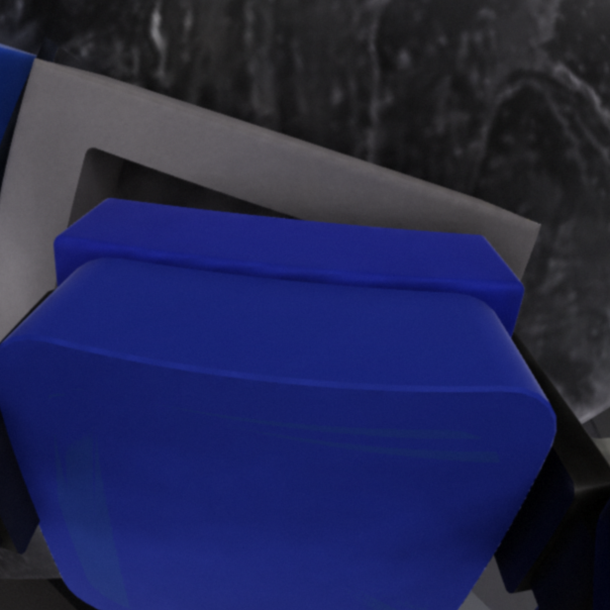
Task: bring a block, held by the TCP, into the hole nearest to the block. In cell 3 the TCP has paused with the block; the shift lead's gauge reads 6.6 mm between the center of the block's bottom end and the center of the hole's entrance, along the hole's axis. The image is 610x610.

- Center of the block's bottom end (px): [279, 380]
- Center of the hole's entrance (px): [200, 356]
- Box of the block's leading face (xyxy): [103, 196, 487, 496]
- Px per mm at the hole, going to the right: 5.1
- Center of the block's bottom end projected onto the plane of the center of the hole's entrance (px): [281, 364]
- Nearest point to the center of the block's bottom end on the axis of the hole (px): [193, 371]
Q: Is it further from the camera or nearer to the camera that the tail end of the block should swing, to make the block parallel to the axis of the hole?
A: Nearer
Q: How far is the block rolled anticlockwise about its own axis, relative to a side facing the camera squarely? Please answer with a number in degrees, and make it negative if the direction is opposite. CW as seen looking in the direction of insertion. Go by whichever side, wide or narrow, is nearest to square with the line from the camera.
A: 2
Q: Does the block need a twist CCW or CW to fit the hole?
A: It needs a 13° twist CW.
